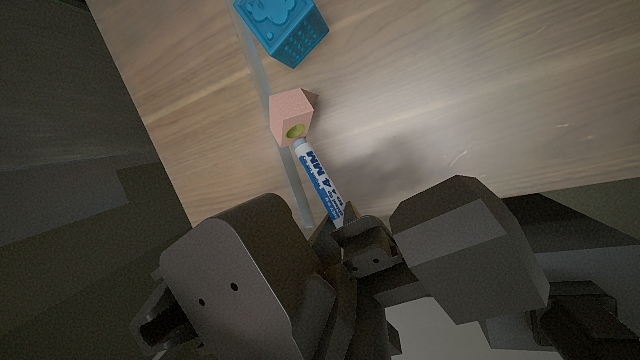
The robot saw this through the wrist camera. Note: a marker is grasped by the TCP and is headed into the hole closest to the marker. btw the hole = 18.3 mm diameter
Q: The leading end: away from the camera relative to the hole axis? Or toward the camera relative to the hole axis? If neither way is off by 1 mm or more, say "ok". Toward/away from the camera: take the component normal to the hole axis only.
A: away
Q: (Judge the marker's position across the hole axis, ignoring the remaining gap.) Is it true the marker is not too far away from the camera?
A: No
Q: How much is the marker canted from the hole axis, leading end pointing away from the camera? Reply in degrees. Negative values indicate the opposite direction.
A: -5
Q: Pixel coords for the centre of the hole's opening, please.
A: (295, 131)
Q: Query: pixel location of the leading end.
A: (297, 138)
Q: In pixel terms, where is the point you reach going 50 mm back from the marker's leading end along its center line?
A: (322, 183)
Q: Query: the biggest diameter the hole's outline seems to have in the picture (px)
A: 20 px
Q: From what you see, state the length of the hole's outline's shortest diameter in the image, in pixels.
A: 10 px
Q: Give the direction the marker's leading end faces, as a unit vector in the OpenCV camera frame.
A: [-0.49, -0.86, 0.15]
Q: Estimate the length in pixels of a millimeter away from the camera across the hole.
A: 0.5
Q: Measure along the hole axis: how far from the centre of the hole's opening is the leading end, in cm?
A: 0.15 cm
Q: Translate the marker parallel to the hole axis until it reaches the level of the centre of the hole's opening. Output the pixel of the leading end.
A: (296, 137)
